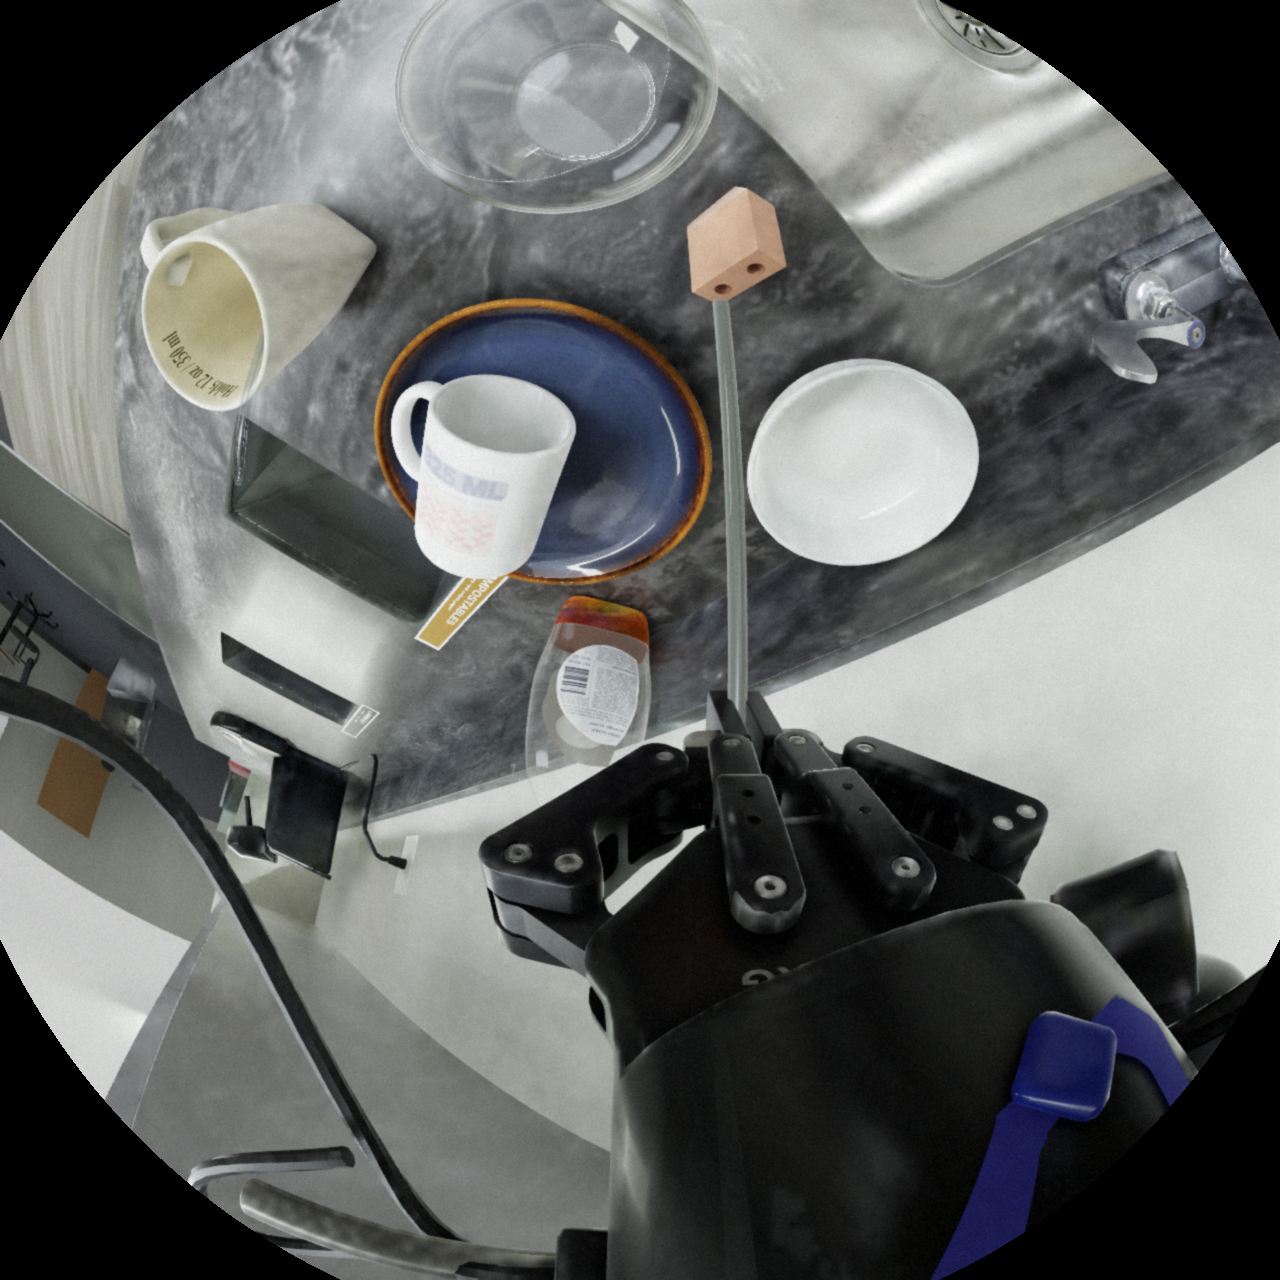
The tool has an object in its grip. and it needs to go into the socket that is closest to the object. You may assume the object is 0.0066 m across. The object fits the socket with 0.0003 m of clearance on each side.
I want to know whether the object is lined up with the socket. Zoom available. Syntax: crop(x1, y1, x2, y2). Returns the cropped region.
crop(680, 270, 780, 370)
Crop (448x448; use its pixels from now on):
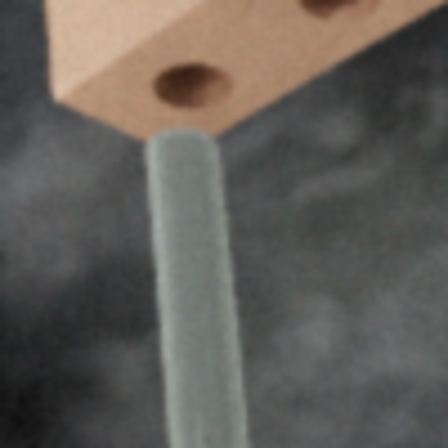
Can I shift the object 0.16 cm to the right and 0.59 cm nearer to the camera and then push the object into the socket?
Not yet. Swing the object's back end 5° further from the camera, pivoting on its leading end. Then make that move, and guide it straight in.
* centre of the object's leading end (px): [181, 149]
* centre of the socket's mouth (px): [193, 86]
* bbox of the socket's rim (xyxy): [153, 63, 233, 109]
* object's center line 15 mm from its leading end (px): [193, 270]
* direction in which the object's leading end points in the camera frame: [0.00, -1.00, 0.02]
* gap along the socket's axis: 0.32 cm
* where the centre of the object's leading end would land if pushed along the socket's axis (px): [179, 123]
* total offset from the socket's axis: 0.61 cm
